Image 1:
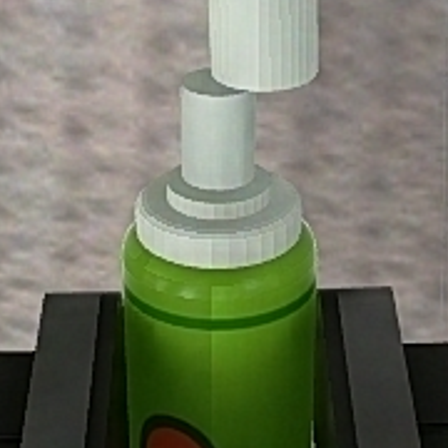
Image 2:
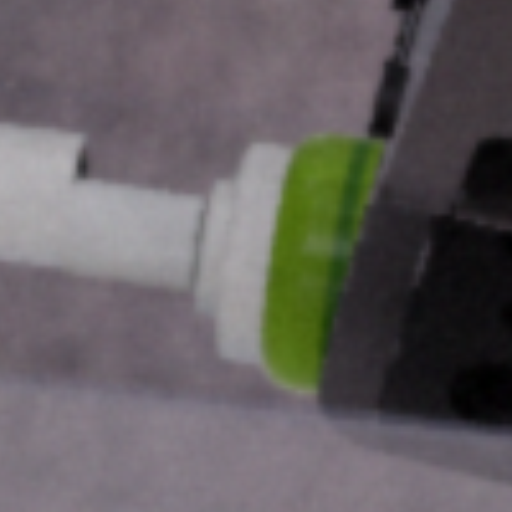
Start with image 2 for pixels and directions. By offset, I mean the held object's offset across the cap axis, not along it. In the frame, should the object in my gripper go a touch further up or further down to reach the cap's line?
up

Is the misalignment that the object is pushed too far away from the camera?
No
